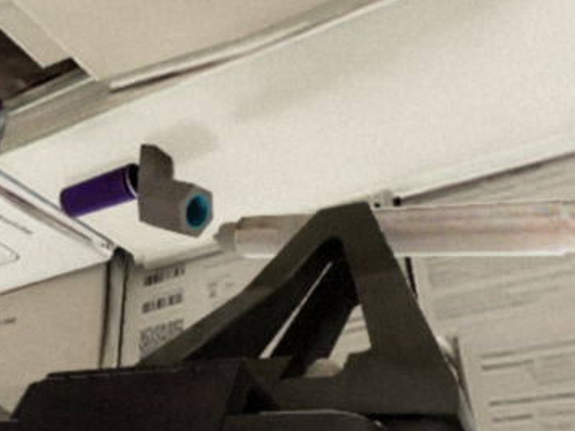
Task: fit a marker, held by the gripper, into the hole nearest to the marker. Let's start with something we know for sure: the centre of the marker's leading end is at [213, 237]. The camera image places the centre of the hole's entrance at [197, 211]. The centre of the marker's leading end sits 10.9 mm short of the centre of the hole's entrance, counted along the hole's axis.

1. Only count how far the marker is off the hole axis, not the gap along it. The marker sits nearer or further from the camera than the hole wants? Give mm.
Nearer, 2.3 mm.

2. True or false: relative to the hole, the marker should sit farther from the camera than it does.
True

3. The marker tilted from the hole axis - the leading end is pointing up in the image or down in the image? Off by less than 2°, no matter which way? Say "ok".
down

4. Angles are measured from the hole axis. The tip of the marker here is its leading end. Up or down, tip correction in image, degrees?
Up 12°

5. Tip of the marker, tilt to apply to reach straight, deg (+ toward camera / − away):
3°

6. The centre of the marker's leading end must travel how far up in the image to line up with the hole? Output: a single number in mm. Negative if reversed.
+6.9
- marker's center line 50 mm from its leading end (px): [358, 233]
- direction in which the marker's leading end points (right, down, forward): [-0.82, 0.02, 0.57]
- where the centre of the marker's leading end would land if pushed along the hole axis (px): [187, 231]
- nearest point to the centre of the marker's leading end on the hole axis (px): [222, 217]
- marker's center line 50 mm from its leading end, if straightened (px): [356, 274]
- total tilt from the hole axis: 13°
